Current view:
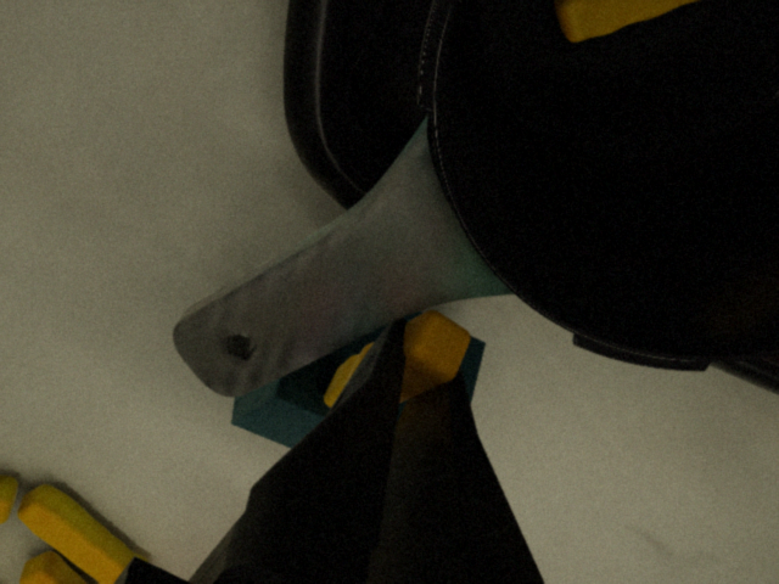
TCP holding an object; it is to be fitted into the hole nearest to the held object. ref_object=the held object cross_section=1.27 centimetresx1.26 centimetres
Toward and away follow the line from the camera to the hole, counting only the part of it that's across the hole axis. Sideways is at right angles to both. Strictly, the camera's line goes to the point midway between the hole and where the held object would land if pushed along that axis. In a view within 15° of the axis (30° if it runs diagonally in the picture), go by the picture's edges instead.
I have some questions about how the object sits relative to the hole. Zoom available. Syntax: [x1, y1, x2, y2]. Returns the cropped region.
[280, 320, 450, 490]
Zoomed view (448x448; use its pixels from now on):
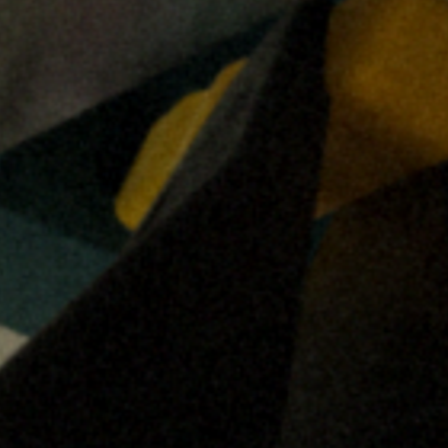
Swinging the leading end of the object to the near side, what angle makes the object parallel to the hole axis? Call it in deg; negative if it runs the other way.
0
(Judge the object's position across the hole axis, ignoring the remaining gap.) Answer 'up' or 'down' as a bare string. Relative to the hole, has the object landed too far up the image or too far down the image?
down
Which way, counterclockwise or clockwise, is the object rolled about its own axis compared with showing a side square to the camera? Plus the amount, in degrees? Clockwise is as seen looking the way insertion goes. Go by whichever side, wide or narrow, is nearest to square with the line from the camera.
Counterclockwise, 33°
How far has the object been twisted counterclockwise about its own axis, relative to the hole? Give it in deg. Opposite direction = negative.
-8
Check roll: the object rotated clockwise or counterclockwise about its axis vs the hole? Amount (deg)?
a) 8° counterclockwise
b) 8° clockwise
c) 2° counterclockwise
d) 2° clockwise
b
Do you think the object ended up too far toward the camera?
Yes
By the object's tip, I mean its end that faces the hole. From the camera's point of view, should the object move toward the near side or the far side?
Toward the far side.
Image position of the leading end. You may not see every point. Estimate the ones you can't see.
(171, 197)
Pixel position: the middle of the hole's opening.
(171, 145)
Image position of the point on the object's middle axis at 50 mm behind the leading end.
(414, 65)
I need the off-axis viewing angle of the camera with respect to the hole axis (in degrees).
27°
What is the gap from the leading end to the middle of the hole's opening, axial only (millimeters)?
2.0 mm
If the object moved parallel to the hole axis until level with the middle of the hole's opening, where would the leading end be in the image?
(163, 201)
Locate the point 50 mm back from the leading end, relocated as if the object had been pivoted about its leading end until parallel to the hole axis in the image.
(416, 63)
